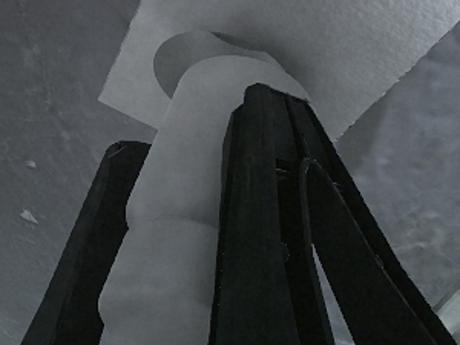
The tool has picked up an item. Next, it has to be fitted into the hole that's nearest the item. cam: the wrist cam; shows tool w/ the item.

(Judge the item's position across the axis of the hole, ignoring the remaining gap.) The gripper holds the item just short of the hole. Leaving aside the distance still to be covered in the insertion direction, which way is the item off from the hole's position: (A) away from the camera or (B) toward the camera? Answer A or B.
B
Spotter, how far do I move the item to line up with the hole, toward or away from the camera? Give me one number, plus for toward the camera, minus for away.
-2.5 mm
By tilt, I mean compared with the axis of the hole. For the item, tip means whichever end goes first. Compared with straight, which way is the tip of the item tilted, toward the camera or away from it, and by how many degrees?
Away from the camera, 6°
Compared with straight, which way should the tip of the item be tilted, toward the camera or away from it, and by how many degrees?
Toward the camera, 6°
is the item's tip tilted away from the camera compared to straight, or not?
yes
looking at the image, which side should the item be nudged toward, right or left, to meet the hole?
left
